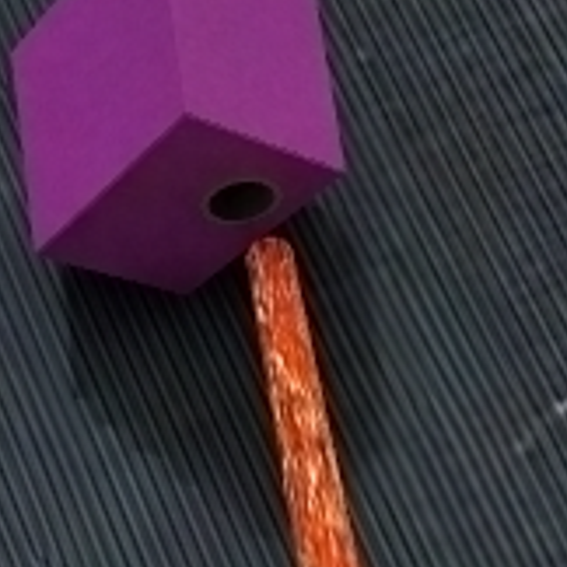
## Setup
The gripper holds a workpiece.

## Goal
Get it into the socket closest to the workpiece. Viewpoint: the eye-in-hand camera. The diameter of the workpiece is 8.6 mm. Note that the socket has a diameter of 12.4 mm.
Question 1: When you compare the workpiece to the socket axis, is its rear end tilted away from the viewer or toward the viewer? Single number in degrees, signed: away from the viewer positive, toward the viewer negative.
-28
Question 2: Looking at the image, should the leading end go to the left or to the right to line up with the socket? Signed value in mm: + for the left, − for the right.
3.5
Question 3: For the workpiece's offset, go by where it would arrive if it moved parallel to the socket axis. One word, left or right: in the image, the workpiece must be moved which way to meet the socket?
left
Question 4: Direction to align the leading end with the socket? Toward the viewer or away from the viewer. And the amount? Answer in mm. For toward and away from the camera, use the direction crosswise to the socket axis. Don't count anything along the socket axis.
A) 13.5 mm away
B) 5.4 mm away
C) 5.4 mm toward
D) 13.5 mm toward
C
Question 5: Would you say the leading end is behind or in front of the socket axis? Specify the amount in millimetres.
Behind, 5.4 mm
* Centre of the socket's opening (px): (241, 201)
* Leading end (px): (269, 256)
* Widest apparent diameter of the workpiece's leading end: 47 px
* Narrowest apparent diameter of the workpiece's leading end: 40 px
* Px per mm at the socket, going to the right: 5.5
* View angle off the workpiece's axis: 32°
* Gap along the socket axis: 8.9 mm
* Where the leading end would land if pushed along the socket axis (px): (262, 213)
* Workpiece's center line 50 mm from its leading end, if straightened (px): (308, 507)
